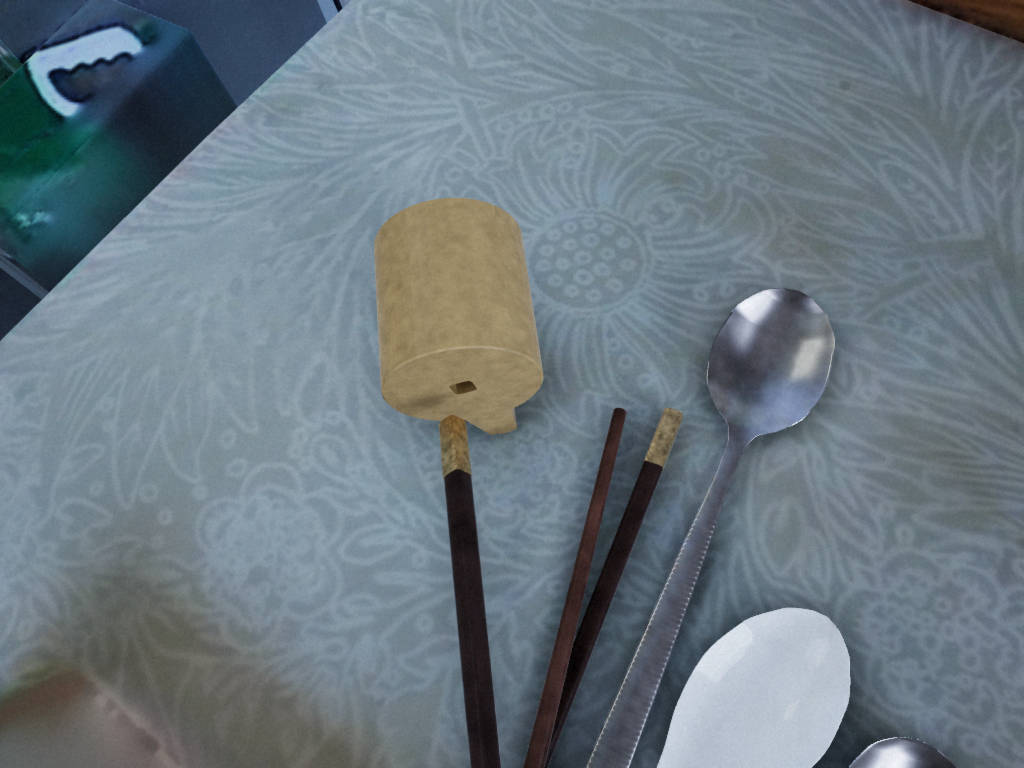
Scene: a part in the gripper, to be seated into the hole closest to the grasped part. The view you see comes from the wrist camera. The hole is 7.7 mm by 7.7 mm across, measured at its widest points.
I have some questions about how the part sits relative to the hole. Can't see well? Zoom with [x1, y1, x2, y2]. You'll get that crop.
[370, 320, 560, 510]
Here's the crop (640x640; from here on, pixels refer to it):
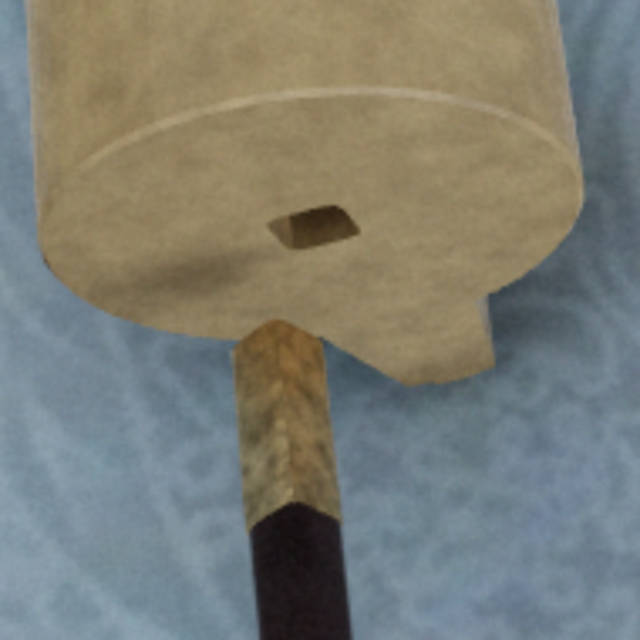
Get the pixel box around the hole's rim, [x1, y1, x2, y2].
[261, 202, 365, 252]
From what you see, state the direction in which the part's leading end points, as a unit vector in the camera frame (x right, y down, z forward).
[-0.13, -0.75, 0.65]
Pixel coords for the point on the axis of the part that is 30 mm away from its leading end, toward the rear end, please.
(302, 604)
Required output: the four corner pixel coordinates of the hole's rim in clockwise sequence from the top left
(261, 221), (337, 202), (365, 234), (290, 252)
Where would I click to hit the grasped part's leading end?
(275, 339)
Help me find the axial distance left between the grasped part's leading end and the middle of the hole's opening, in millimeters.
10 mm
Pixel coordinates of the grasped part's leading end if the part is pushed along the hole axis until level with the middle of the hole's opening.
(267, 247)
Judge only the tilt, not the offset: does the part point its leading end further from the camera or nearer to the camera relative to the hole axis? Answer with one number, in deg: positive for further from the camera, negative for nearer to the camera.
+15
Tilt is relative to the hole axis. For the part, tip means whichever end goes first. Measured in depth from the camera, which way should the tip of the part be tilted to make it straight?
Toward the camera
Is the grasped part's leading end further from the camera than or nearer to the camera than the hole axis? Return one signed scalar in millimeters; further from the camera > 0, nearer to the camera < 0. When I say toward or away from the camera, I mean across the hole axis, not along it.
+3
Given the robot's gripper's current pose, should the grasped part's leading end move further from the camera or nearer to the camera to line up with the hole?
Nearer
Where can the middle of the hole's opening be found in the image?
(314, 228)
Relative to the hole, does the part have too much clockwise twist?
No.
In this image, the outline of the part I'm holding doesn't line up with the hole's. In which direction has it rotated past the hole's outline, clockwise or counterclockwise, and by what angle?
Counterclockwise, 24°.
